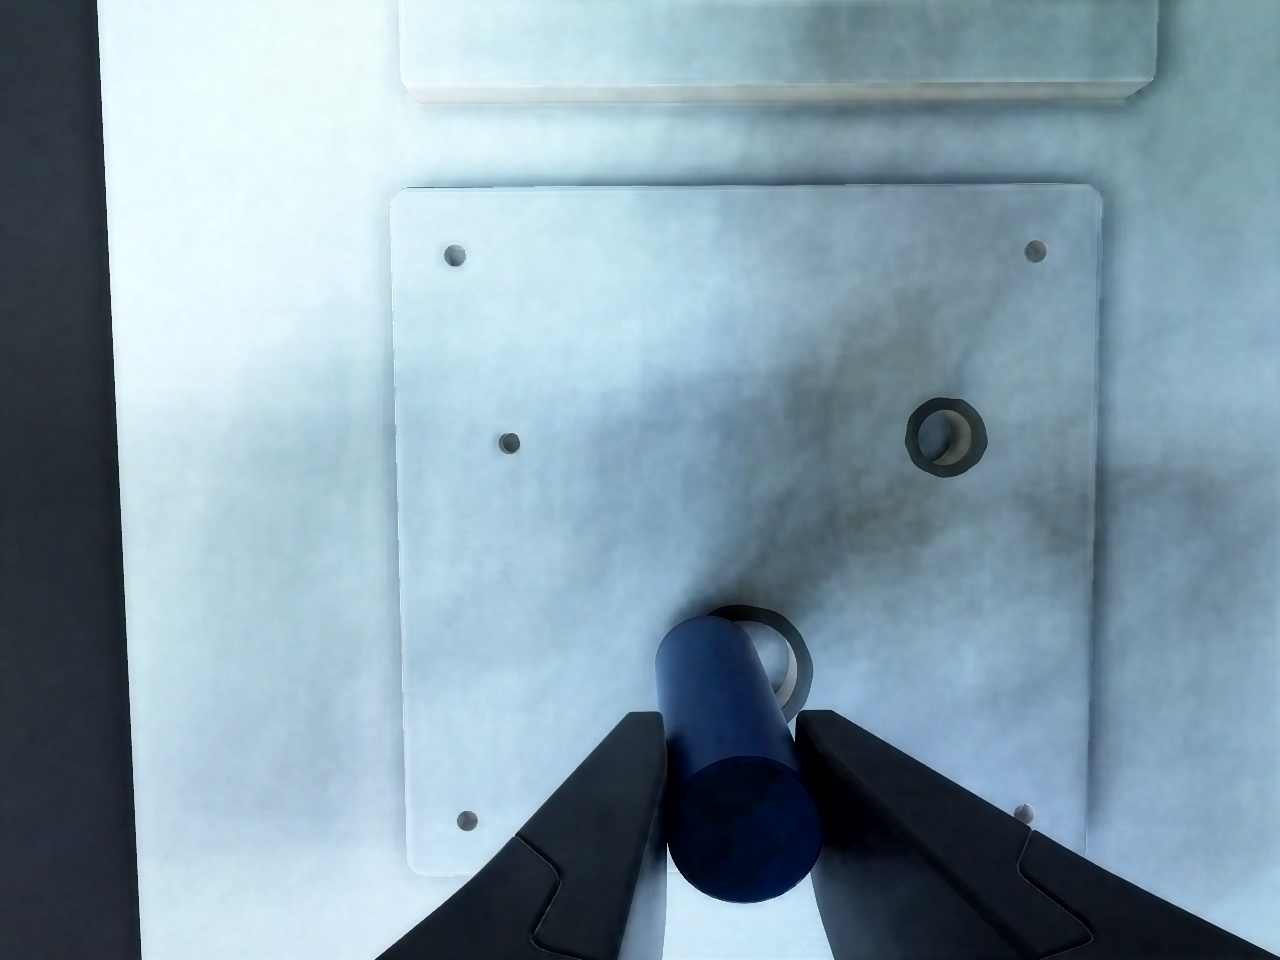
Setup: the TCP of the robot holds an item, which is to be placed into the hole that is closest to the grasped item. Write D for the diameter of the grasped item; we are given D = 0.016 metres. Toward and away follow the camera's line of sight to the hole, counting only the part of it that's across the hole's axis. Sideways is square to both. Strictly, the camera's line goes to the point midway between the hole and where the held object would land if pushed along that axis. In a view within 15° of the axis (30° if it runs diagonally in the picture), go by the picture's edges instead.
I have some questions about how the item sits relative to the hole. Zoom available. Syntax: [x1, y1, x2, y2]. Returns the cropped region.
[420, 510, 840, 930]
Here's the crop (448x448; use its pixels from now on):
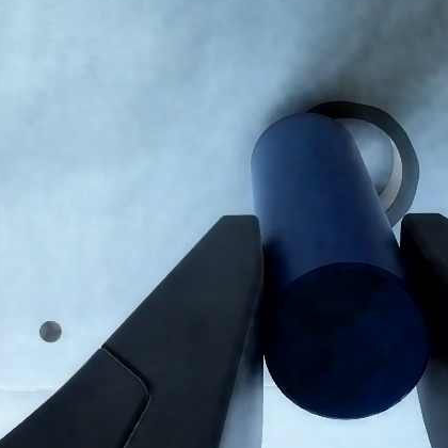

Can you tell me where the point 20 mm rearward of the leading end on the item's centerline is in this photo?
(318, 220)

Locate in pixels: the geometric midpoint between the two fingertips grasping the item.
(315, 260)

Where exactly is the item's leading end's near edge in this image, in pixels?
(286, 115)

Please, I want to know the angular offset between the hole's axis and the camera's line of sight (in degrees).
17

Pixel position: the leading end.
(305, 164)

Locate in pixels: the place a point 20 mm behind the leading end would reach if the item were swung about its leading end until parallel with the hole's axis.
(318, 208)

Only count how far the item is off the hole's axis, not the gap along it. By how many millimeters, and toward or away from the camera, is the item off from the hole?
5 mm toward the camera.

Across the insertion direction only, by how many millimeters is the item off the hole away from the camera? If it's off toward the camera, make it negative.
-5 mm

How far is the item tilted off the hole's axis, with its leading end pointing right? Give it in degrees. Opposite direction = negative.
2

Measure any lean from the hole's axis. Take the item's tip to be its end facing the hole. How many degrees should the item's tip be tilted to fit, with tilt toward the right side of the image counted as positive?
-2°

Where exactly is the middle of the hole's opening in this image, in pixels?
(346, 174)

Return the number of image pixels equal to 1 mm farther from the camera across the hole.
6.5

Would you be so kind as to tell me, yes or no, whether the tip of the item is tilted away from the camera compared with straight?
No

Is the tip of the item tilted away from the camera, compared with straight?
No

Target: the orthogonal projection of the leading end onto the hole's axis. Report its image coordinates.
(349, 182)

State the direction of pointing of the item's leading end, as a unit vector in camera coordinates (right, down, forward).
[-0.01, -0.14, 0.99]

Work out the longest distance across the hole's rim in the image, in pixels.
115

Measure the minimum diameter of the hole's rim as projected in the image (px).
111

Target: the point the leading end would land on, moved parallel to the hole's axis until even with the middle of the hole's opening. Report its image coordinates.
(303, 157)

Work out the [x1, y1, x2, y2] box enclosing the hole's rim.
[289, 118, 403, 229]
